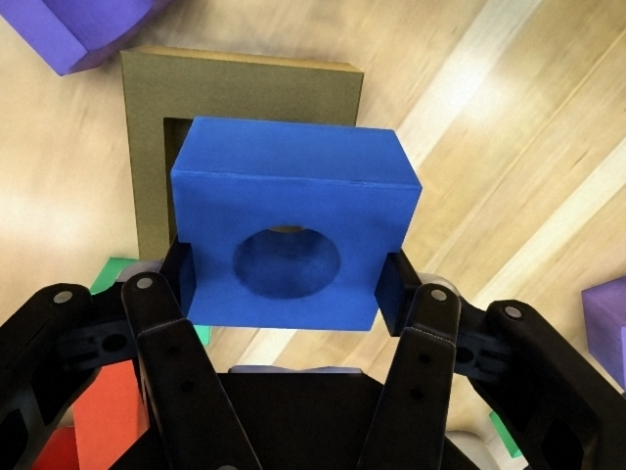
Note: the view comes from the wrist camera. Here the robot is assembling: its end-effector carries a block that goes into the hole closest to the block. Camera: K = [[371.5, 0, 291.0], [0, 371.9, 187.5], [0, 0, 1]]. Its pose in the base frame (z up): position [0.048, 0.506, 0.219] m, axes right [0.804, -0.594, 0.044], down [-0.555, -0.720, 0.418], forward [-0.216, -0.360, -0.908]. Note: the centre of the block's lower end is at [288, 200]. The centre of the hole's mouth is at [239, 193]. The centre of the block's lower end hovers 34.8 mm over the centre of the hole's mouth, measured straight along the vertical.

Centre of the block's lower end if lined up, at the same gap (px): [233, 226]
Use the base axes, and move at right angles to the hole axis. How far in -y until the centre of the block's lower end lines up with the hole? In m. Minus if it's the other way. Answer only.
-0.0046
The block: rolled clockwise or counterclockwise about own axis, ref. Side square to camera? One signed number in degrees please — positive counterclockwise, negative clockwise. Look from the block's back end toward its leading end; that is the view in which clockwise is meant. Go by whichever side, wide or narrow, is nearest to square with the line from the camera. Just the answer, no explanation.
-6
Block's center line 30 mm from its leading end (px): [289, 251]
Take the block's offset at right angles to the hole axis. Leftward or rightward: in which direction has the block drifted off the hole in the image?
Rightward
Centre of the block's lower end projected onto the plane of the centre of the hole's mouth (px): [285, 170]
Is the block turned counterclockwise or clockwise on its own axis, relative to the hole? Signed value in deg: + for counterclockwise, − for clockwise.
1
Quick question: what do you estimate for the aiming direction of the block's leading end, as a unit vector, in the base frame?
[0.14, 0.15, -0.98]
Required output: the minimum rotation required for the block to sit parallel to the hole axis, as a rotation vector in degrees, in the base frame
[-9, 8, 0]
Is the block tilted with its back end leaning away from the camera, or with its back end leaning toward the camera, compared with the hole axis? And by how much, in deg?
Away, 12 deg
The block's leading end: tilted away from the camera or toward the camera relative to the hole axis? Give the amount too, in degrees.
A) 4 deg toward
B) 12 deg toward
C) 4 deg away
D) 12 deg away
B
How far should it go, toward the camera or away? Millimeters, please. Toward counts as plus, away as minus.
-14.6 mm
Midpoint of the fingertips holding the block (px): [287, 232]
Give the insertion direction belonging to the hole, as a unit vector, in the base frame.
[0.00, 0.00, -1.00]
